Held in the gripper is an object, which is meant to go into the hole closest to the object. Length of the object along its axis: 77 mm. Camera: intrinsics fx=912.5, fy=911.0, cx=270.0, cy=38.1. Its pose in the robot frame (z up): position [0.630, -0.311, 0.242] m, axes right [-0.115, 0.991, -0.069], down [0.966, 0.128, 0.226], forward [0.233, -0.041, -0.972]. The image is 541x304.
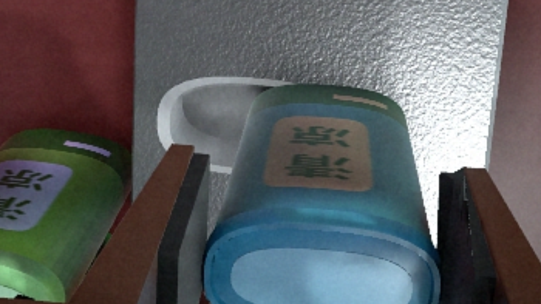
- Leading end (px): [326, 125]
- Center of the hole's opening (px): [249, 127]
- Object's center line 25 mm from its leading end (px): [325, 163]
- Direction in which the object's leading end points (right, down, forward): [0.07, -0.25, 0.97]
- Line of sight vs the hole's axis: 19°
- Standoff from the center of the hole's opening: 1.7 mm
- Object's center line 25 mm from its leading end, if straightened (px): [325, 161]
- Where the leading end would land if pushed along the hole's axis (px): [326, 122]
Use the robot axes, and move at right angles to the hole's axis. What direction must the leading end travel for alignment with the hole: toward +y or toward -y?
-y
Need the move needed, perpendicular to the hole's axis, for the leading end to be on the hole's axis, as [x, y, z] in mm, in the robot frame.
[3.8, -19.1, 0.0]
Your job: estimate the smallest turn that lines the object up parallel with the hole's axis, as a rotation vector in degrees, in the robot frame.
[0, -1, 0]
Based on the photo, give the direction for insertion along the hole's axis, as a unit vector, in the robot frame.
[0.00, 0.00, -1.00]
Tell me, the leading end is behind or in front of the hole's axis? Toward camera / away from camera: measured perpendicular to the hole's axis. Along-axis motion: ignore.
In front
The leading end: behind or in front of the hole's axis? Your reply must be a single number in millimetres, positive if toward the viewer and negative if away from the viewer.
4.4
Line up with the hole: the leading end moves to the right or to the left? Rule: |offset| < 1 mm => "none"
Left
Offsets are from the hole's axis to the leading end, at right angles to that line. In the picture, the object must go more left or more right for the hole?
More left
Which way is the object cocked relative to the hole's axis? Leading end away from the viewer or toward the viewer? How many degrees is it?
1° toward
